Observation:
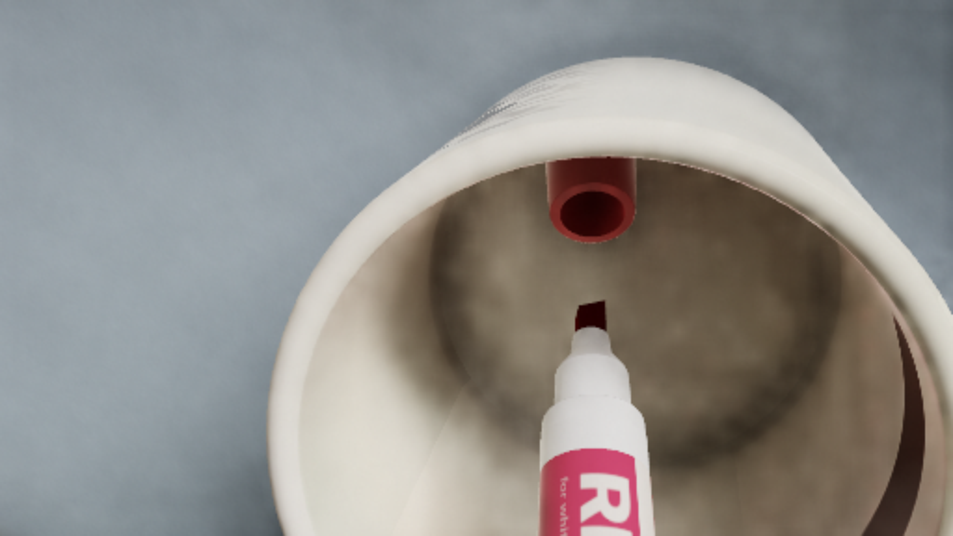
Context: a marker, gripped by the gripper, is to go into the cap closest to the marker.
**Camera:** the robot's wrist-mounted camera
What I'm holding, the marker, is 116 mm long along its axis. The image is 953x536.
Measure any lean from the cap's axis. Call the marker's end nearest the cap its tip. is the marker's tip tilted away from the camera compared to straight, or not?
yes
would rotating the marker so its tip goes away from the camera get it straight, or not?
no
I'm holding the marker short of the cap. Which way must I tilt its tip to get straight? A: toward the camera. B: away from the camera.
A
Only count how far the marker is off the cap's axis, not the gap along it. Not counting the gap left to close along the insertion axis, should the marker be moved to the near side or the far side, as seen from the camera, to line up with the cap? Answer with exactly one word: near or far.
far
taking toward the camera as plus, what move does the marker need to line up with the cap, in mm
-1.8 mm
